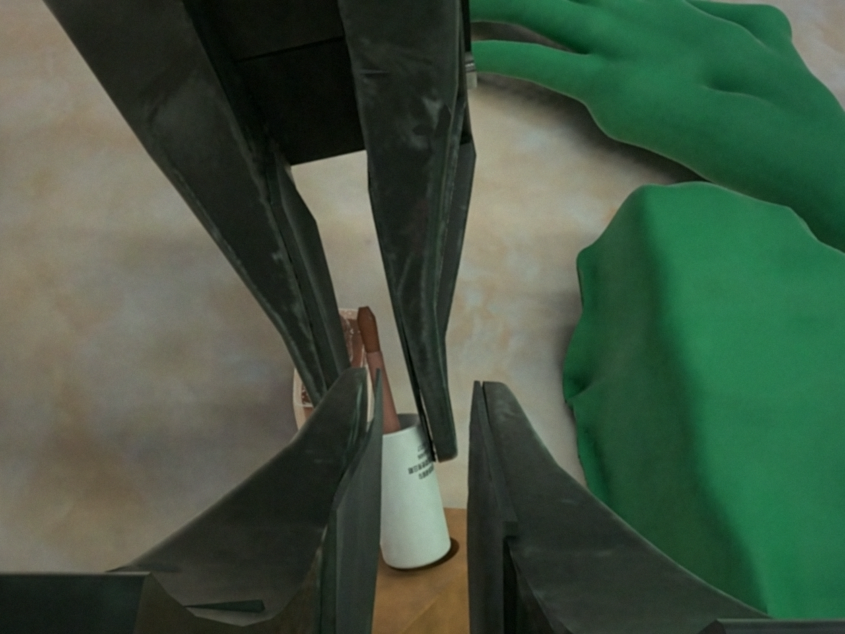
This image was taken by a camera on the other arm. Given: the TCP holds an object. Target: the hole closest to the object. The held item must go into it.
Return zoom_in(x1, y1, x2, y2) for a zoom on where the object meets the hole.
zoom_in(220, 260, 580, 620)
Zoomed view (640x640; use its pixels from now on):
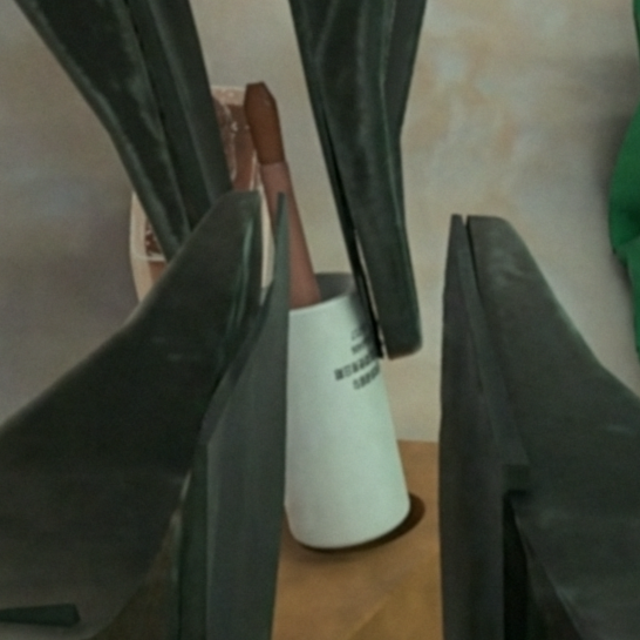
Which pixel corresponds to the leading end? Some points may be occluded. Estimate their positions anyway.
(351, 521)
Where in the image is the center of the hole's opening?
(360, 521)
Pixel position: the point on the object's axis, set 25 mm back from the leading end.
(311, 338)
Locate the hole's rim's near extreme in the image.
(367, 550)
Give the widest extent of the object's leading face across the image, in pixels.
121
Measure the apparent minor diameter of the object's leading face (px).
51
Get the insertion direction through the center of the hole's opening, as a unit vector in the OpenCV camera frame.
[0.21, 0.96, 0.20]
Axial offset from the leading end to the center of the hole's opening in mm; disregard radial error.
2.2 mm
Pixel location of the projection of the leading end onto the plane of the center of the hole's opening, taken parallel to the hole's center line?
(355, 537)
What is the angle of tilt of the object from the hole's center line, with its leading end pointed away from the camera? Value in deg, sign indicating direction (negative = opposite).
0
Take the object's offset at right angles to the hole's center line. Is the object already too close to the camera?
Yes
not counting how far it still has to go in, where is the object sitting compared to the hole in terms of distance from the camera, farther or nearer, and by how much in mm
nearer, 4.4 mm
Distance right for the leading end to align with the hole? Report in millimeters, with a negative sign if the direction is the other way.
1.1
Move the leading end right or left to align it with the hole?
Right
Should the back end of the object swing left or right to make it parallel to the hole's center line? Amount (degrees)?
1° left
